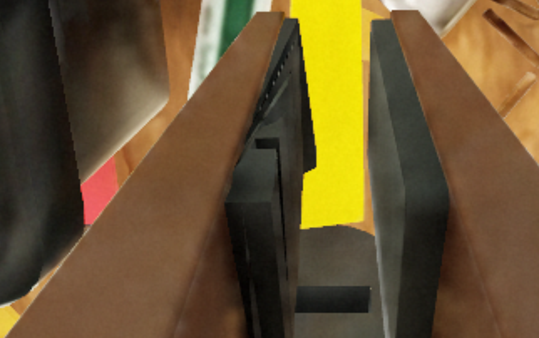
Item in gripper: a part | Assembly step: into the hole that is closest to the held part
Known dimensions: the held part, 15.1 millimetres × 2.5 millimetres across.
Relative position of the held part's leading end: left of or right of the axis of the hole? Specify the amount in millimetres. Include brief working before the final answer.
Leading end at (325, 220), hole at (327, 298)
Gap along the axis ≈ 17.7 mm
Pushed straight in, it lands at (325, 279)
Its miss has a component of 2.0 px left
Scale that way ≈ 4.69 px/mm
Offset = 2.0 / 4.69 = 0.4 mm
=> Left, 0.4 mm

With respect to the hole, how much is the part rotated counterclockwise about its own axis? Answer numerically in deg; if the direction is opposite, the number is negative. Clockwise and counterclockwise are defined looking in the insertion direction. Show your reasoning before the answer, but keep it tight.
Across its leading end, its midline runs from (287, 225) to (362, 216)
Matched to the hole, that would run from (287, 220) to (363, 221)
So it's rolled about 10° counterclockwise
=> +10

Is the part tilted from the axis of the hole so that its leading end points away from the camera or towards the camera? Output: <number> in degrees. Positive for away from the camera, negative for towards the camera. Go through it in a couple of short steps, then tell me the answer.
If it were straight, the part would be seen about 42° from end-on
It's seen about 43° from end-on
Its tail end leans 43 - 42 = 1° away from the camera, so its leading end points towards the camera
=> -1

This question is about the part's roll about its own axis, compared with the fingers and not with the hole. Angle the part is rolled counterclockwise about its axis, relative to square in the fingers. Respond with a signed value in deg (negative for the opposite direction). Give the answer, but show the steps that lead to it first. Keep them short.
Across its leading end, its midline runs from (287, 225) to (362, 216)
Square in the fingers, that would run from (287, 220) to (363, 221)
So it's rolled about 10° counterclockwise
=> +10

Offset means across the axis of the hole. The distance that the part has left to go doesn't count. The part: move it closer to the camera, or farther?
Closer
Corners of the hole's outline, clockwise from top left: (284, 286), (370, 285), (372, 312), (281, 312)
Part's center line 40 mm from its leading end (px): (326, 35)
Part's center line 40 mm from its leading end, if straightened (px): (325, 36)
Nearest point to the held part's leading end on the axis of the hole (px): (327, 239)
